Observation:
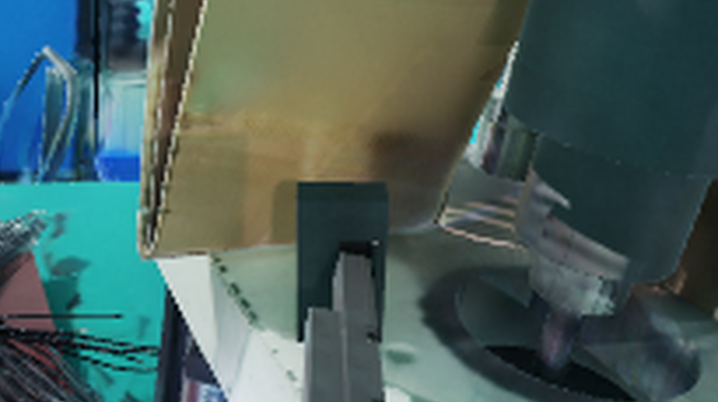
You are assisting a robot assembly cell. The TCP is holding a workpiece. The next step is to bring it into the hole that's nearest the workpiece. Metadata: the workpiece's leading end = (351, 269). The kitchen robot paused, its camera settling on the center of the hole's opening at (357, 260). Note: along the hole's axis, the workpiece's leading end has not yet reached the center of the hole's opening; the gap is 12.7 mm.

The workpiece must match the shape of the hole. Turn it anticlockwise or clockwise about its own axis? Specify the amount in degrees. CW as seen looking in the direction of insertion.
Can't tell exactly from this view: somewhere between 4 degrees anticlockwise and 32 degrees anticlockwise. A closer look or another angle would help.
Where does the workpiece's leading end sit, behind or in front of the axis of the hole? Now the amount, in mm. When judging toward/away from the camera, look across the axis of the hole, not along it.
3 mm in front
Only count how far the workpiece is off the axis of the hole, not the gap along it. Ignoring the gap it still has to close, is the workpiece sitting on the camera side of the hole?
Yes
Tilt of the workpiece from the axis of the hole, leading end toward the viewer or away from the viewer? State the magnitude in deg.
1 degree toward
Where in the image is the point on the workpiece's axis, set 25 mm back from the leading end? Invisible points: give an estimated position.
(353, 304)
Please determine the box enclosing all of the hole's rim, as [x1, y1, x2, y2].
[338, 241, 376, 278]
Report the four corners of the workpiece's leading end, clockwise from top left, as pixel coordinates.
(340, 252), (370, 257), (361, 287), (332, 281)
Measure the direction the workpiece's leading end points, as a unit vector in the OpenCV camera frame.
[0.01, -0.42, 0.91]
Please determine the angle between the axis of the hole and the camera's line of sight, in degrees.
28
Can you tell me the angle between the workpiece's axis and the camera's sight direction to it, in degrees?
29
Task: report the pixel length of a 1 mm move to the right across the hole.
2.5
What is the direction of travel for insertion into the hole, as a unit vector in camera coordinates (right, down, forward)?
[0.00, -0.41, 0.91]
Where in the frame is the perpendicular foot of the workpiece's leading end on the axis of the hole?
(358, 275)
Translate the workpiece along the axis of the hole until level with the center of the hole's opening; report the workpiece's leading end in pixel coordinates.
(349, 254)
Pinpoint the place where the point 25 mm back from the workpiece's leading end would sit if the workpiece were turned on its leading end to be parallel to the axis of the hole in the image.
(354, 303)
